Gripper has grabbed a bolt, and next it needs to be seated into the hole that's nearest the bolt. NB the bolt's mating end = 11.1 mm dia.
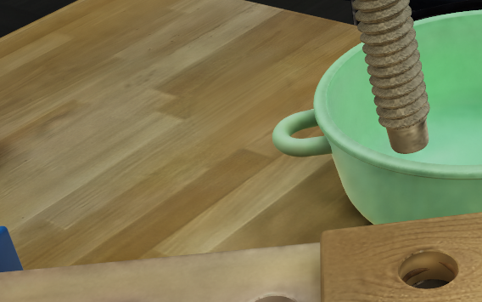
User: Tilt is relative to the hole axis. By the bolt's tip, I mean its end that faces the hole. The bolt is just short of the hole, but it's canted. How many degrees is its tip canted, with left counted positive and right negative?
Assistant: -5°
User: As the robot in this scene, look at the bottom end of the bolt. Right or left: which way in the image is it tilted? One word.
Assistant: right
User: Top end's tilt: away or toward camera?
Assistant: away
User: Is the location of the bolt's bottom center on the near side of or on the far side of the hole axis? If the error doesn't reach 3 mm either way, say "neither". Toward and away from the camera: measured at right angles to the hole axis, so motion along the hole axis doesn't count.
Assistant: Far side
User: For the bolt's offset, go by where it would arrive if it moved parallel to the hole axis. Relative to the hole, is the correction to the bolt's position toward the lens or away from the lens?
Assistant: Toward the lens
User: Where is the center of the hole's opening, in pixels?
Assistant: (428, 268)
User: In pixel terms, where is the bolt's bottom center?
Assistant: (410, 145)
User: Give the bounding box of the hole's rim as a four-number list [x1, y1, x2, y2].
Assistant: [399, 250, 457, 287]
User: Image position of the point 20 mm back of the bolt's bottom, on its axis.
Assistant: (393, 63)
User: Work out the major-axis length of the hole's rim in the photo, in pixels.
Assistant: 59
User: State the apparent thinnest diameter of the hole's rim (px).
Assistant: 37
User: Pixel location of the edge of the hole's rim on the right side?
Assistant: (458, 266)
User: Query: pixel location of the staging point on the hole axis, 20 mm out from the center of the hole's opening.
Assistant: (421, 197)
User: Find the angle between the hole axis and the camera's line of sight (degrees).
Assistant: 51
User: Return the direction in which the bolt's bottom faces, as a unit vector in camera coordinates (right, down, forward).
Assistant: [0.23, 0.84, 0.49]
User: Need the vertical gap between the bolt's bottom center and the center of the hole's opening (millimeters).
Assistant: 30
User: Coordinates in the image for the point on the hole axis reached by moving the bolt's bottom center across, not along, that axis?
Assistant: (416, 157)
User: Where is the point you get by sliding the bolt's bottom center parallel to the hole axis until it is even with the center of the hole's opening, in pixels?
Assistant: (422, 255)
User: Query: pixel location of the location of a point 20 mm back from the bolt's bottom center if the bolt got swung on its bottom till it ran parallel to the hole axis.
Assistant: (401, 63)
